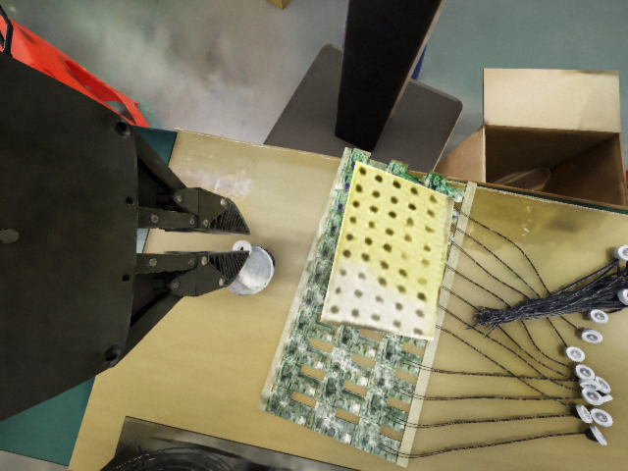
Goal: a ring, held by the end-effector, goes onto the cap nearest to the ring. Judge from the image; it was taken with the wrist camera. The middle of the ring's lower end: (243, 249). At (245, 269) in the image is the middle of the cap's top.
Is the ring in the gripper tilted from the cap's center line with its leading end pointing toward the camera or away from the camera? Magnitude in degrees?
Unclear from this view: somewhere between 21 deg toward and 20 deg away. A closer look or another angle would help.
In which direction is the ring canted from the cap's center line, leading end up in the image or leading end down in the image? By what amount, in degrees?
Unclear from this view: probably between 11 deg up and 30 deg down. A closer look or another angle would help.
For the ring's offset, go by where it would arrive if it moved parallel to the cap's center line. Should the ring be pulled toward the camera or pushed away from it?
pulled
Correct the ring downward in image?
Yes
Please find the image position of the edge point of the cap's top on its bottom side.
(241, 295)
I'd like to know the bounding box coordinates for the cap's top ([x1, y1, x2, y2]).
[220, 244, 270, 295]
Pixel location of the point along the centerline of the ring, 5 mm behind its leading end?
(240, 249)
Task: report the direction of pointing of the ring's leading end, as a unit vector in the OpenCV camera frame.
[0.19, 0.17, 0.97]
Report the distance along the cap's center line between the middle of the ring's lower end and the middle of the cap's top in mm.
Can't tell exactly at this size: probably 0 to 17 mm. A closer look would help.
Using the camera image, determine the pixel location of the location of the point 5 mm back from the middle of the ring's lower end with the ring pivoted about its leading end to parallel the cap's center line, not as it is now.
(241, 249)
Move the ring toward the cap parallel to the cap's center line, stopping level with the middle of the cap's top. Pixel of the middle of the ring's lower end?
(245, 250)
